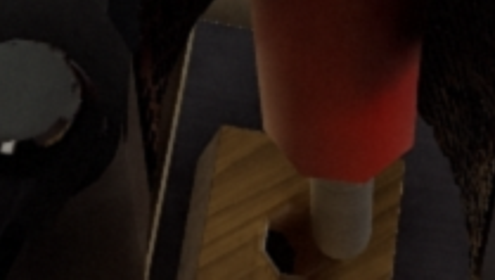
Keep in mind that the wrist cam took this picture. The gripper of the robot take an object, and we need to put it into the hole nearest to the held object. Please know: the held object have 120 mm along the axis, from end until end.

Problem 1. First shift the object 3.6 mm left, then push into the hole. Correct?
Not yet. Swing the object's tail end 11 degrees right and 14 degrees down in the image, pivoting on its leading end. Then make that move, and guide it straight in.
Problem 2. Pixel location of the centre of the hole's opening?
(300, 240)
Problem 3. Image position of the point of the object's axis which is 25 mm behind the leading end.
(341, 162)
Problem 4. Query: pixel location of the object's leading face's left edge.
(312, 233)
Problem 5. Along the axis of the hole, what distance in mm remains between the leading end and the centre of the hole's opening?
Hard to tell when looking along the axis: about 0 to 20 mm. A look from the side would help.
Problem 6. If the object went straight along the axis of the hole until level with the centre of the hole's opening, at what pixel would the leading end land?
(323, 241)
